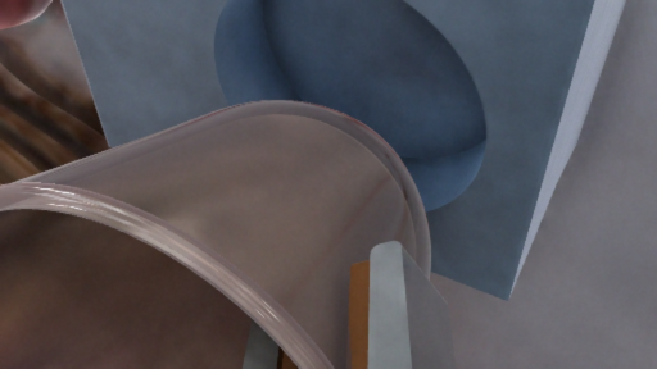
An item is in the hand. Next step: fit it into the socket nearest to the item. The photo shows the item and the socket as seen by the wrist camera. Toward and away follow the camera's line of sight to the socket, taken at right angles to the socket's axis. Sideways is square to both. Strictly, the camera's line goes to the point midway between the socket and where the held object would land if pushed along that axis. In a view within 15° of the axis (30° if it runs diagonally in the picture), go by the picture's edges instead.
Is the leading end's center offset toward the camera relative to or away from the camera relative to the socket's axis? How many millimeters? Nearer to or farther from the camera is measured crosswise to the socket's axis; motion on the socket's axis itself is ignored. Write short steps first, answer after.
Leading end at x=325, y=195, socket at x=341, y=105
Gap along the axis ≈ 7.2 mm
Pushed straight in, it lands at x=342, y=172
Its miss has a component of 53.3 px away from the camera
Scale that way ≈ 3.34 px/mm
Offset = 53.3 / 3.34 = 16.0 mm
Answer: Away, 16.0 mm
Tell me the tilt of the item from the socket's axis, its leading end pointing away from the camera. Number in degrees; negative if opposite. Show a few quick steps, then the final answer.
If it were straight, the item would be seen about 54° from end-on
It's seen about 40° from end-on
Its rear end leans 54 - 40 = 14° toward the camera, so its leading end points away from the camera
Answer: 14
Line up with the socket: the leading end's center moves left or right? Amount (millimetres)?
Left, 7.7 mm
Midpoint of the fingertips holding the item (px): x=354, y=292
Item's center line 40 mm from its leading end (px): x=218, y=322
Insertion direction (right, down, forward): [0.46, -0.66, 0.60]
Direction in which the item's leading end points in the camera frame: [0.41, -0.48, 0.77]
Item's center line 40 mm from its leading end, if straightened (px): x=213, y=357
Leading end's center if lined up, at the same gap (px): x=323, y=129
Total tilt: 14 deg
